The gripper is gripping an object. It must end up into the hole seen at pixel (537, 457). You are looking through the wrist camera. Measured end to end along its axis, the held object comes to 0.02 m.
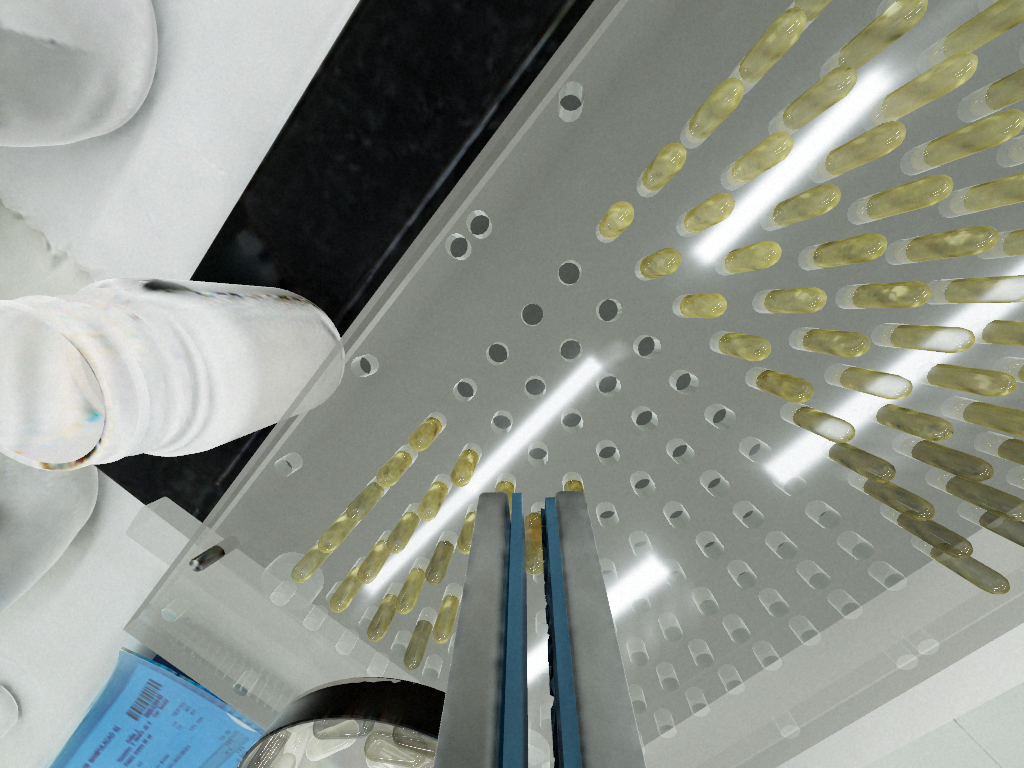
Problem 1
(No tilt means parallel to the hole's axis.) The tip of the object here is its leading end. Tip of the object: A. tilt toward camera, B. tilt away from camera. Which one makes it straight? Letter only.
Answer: A
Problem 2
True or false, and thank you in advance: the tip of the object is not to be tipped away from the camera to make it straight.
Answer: True
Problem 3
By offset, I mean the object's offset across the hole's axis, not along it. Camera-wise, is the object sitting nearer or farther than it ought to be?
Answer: farther
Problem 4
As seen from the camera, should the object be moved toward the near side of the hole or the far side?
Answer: near
